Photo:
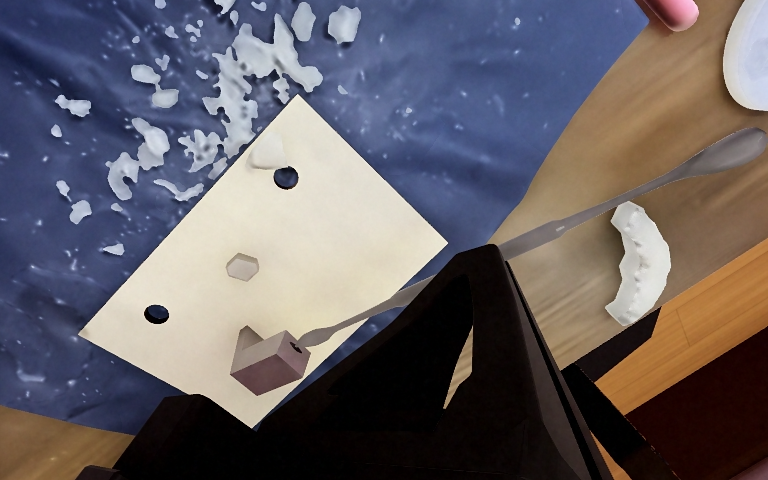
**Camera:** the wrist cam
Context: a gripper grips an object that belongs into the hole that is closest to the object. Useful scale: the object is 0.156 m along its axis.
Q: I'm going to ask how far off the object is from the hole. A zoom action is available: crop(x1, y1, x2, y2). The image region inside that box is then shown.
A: crop(210, 260, 340, 390)
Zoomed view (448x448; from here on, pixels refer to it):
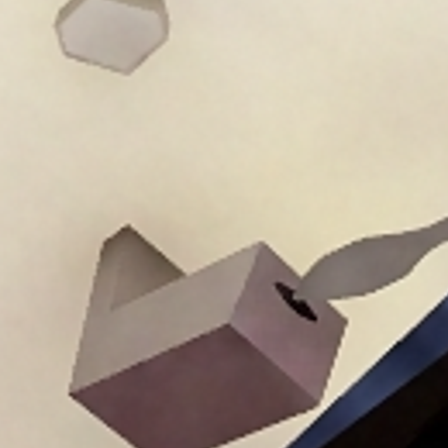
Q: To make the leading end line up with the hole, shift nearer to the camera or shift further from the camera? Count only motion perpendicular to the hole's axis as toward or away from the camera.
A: Further
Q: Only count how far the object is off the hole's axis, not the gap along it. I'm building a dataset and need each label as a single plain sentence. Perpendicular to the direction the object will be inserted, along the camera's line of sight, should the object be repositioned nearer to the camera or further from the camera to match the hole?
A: It should be repositioned further from the camera.
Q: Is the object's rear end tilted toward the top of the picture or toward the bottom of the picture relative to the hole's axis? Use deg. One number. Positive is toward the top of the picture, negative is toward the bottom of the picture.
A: 0.5
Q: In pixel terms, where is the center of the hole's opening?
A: [295, 302]
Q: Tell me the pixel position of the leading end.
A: [293, 298]
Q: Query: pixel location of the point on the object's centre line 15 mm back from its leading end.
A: [390, 254]
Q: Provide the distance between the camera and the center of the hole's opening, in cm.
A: 18.4 cm
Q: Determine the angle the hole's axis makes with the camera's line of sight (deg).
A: 49.2°
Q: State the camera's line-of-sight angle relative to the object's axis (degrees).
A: 48.6°
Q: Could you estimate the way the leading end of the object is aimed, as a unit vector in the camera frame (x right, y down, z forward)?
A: [-0.80, 0.43, 0.41]
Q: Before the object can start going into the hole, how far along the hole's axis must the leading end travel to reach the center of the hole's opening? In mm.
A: 8 mm
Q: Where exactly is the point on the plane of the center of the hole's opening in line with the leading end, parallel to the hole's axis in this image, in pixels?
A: [244, 320]
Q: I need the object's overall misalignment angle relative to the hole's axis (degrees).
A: 0.7°
